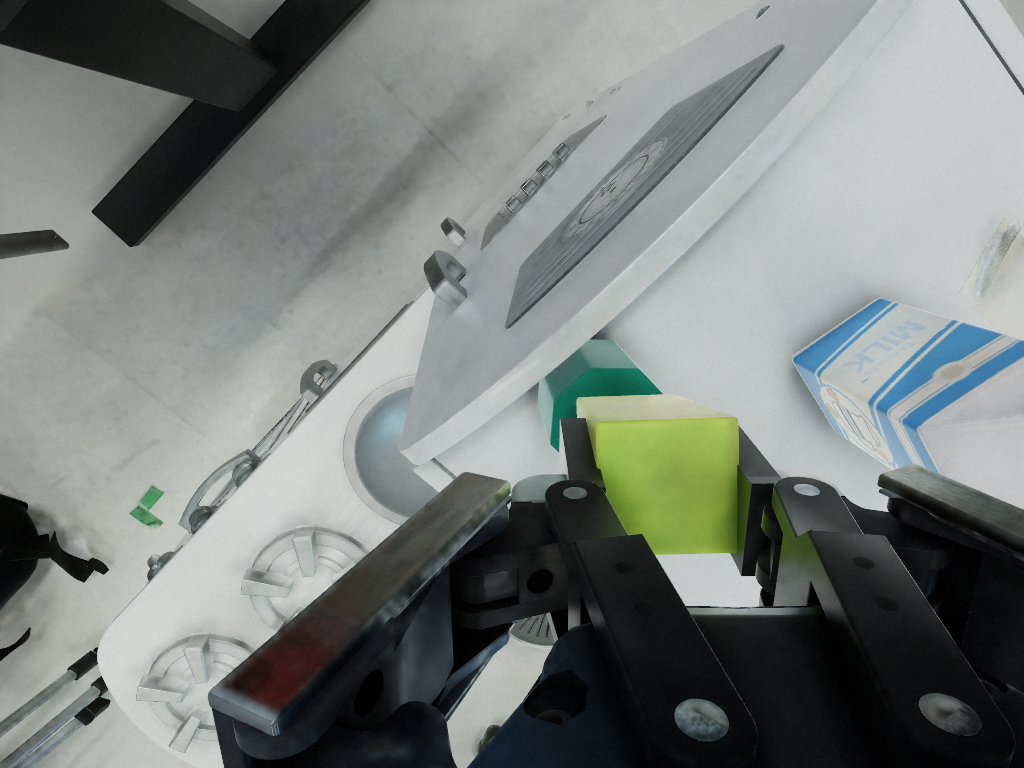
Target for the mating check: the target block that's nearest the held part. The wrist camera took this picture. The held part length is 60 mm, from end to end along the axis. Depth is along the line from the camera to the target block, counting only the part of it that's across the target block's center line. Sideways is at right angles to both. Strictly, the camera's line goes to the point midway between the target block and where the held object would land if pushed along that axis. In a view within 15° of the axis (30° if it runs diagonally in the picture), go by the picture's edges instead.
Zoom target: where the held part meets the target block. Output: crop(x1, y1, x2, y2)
crop(430, 230, 790, 590)
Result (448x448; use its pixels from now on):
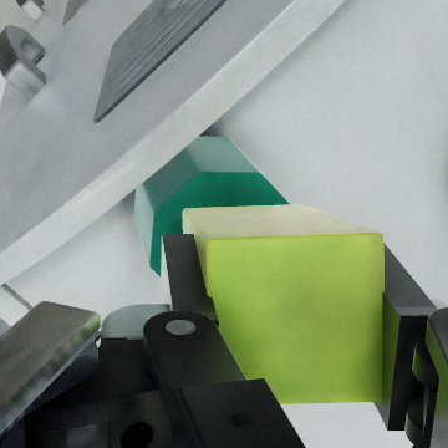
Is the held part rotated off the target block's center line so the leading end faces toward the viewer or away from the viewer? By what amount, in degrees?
14° away
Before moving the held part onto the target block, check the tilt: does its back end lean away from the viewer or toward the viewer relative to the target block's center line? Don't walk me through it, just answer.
Toward
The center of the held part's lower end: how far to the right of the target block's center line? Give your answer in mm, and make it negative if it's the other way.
1.4
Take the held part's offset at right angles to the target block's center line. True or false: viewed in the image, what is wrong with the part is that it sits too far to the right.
True
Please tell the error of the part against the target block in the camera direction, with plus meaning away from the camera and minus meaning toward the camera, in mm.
+0.9 mm
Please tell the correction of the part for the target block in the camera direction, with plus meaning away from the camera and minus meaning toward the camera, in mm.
-0.9 mm
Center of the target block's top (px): (224, 242)
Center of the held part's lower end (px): (245, 265)
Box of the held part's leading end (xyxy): [181, 203, 309, 327]
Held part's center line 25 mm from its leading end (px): (263, 284)
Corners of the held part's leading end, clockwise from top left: (181, 207), (306, 203), (309, 323), (185, 327)
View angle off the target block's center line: 24°
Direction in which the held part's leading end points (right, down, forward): [0.03, -0.07, 1.00]
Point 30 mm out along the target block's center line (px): (252, 289)
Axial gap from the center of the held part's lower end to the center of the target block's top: 15.9 mm
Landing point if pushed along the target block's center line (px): (231, 242)
